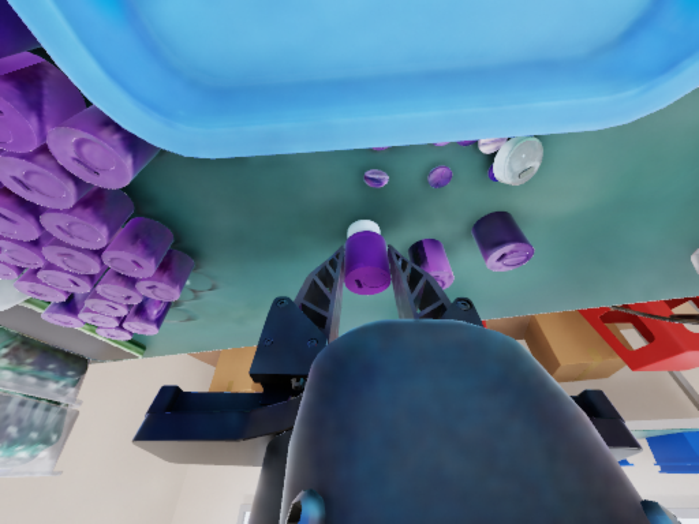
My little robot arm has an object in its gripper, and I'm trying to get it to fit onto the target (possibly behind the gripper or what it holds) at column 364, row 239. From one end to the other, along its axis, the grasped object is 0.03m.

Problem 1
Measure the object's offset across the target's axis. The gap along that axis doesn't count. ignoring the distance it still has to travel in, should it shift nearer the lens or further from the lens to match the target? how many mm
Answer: further from the lens, 2.5 mm
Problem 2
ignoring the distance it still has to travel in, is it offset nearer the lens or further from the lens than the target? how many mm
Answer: nearer the lens, 2.5 mm
